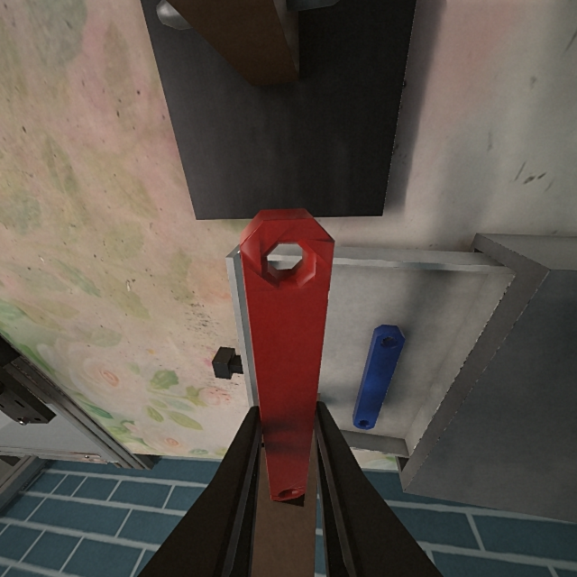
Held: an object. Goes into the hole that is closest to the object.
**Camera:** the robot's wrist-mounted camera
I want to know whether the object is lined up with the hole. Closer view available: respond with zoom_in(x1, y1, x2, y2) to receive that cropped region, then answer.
zoom_in(200, 407, 370, 577)
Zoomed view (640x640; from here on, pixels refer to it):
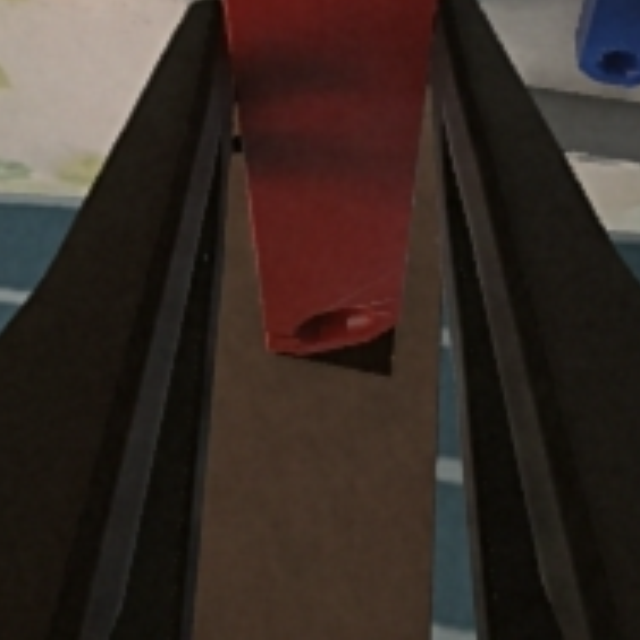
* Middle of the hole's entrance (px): [334, 325]
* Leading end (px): [329, 310]
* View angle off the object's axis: 16°
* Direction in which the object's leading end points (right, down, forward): [0.00, 0.85, 0.53]
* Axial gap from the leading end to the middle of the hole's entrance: 27 mm
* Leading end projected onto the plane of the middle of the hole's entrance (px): [331, 374]
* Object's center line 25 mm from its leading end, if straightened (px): [328, 239]
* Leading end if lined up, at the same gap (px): [333, 259]
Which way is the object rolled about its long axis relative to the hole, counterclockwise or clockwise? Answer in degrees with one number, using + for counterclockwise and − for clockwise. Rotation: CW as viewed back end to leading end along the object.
18
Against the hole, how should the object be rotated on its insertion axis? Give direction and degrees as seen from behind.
Clockwise 18°
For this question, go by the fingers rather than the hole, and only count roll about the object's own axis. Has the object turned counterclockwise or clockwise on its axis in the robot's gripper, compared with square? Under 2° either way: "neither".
Counterclockwise
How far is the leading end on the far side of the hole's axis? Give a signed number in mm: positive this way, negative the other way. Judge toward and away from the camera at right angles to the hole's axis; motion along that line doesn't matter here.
-6
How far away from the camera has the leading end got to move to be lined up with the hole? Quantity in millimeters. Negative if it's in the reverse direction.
6
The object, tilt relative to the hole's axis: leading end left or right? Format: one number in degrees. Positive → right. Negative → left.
0
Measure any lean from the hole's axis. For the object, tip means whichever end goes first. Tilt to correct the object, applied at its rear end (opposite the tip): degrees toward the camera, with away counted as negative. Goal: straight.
-2°
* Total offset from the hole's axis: 6 mm
